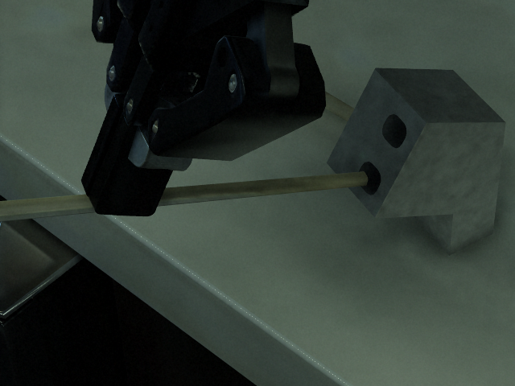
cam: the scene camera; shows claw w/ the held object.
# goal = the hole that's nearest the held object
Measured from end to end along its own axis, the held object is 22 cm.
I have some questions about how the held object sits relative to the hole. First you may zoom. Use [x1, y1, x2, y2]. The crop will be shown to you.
[290, 110, 390, 210]
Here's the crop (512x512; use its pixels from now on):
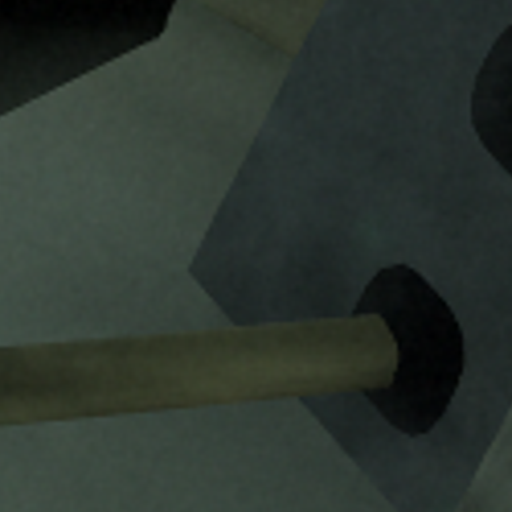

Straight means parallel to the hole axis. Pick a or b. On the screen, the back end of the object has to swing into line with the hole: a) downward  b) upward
b

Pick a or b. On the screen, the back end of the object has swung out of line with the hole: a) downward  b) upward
a

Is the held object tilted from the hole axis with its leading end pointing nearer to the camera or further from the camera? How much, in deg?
Nearer, 17 deg

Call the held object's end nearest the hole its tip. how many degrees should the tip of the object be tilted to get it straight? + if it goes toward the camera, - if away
-17°

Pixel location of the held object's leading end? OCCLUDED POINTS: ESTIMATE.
(380, 351)

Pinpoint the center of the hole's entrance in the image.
(404, 350)

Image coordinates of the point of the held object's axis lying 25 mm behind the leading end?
(52, 380)

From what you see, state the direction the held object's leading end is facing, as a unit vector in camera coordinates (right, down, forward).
[0.91, -0.08, 0.40]

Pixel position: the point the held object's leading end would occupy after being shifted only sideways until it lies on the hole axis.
(379, 351)

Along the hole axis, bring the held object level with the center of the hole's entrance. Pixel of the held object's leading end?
(405, 350)

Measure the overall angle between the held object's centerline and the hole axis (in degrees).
17 deg
